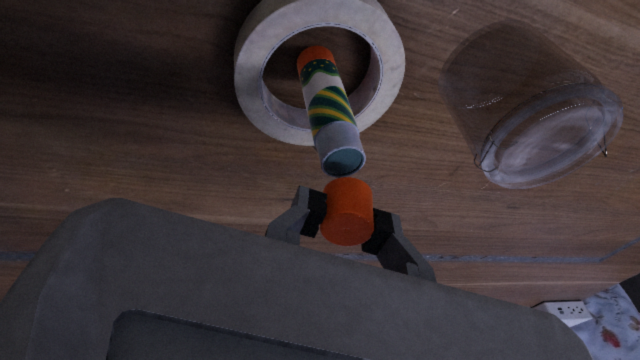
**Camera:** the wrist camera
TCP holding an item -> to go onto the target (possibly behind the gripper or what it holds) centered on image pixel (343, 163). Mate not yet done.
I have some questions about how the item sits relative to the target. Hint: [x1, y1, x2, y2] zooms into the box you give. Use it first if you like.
[290, 120, 420, 250]
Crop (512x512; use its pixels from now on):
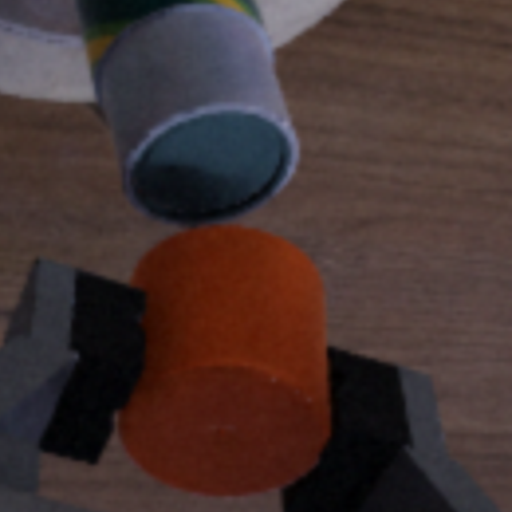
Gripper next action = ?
Tilt the item's rear end 12° right and 10° away from the camera, pivoting on its leading end. Move the item 2.7 mm right and 11.2 mm towards the camera. Then slide it straight on.
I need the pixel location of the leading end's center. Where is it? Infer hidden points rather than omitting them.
(225,296)
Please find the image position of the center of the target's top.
(211,170)
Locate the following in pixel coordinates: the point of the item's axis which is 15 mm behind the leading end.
(223,380)
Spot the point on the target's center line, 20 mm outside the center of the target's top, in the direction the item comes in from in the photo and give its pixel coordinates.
(243,285)
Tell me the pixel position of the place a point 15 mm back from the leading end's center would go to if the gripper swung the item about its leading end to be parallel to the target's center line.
(250,387)
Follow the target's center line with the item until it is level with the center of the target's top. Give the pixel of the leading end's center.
(206,225)
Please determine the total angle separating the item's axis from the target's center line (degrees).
15
